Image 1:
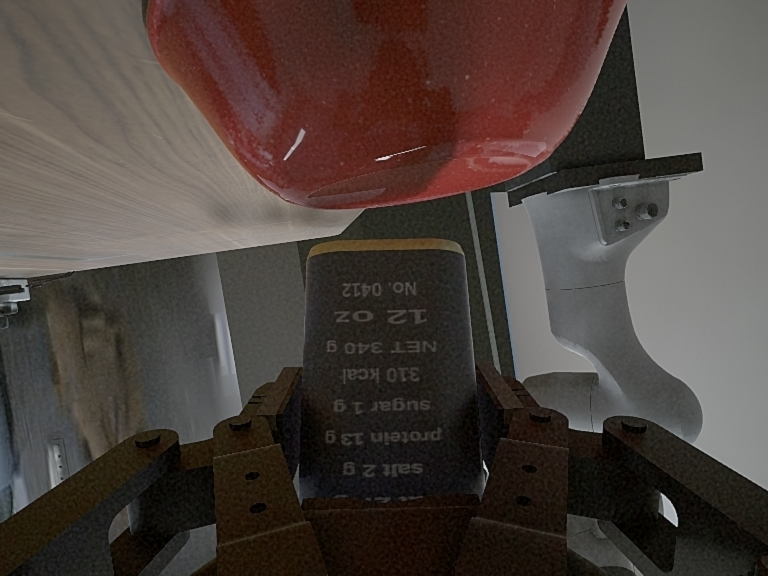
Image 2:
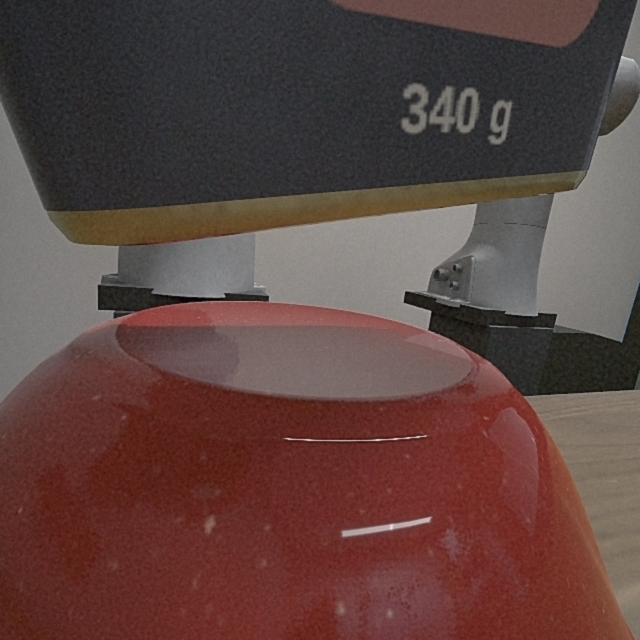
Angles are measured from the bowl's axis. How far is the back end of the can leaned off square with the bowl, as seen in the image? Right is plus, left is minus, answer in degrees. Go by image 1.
-6°

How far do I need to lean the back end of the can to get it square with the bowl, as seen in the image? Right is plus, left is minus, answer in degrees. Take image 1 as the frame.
6°

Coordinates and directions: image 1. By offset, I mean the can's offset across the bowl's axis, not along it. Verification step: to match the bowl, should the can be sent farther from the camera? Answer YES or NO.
YES

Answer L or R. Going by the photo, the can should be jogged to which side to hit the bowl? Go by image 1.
R

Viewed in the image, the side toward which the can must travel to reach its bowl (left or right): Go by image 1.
Right

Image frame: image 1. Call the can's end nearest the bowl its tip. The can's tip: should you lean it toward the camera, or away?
toward

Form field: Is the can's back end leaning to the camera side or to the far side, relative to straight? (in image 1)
The back end leans 15° to the camera side.
